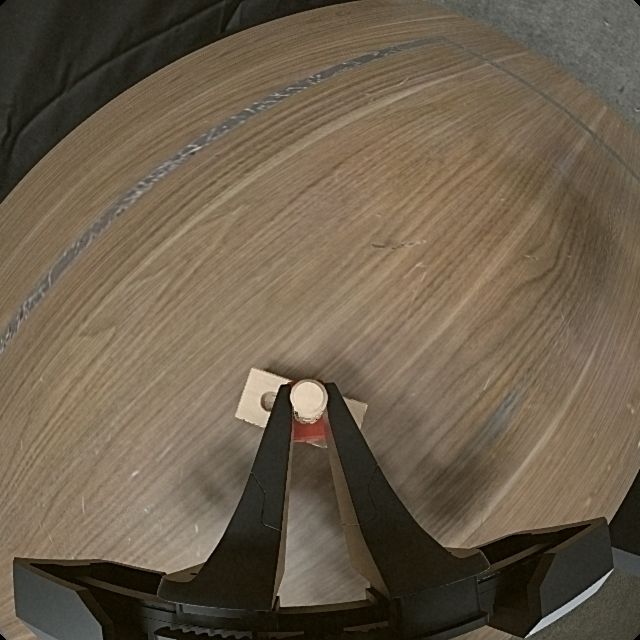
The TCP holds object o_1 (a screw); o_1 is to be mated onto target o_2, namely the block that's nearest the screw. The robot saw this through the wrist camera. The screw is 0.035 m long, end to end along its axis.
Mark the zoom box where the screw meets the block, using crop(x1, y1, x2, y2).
crop(190, 300, 420, 530)
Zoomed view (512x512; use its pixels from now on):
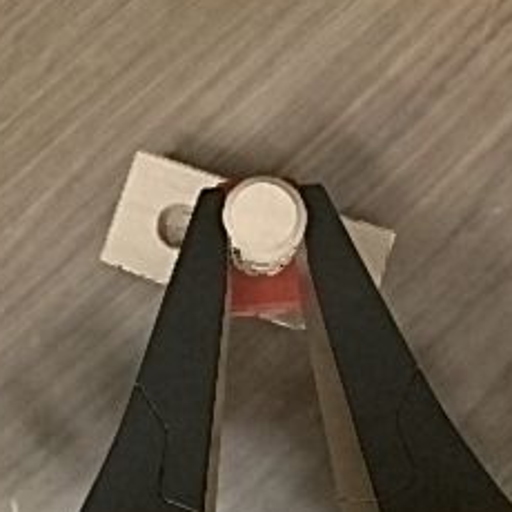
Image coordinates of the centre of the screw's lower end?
[259, 254]
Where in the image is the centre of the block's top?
[244, 248]
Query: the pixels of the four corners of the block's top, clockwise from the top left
[136, 147], [397, 231], [359, 349], [97, 259]
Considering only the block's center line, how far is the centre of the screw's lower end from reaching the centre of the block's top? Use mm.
Can't tell exactly from nearly end-on: probably 9 to 25 mm. A look from the side would settle it.
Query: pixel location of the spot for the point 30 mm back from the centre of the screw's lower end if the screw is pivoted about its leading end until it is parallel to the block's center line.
[243, 255]
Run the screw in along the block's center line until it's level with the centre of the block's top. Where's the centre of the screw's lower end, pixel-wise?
[263, 253]
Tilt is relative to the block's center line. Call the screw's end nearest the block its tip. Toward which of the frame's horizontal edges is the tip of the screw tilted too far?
Toward the bottom edge
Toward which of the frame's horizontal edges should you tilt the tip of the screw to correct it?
Toward the top edge
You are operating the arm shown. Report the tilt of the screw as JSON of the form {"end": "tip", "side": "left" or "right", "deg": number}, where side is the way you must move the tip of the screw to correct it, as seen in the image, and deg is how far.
{"end": "tip", "side": "right", "deg": 6}
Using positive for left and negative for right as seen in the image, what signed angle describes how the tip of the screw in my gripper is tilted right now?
6°
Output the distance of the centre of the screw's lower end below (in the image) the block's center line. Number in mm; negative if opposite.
1.0
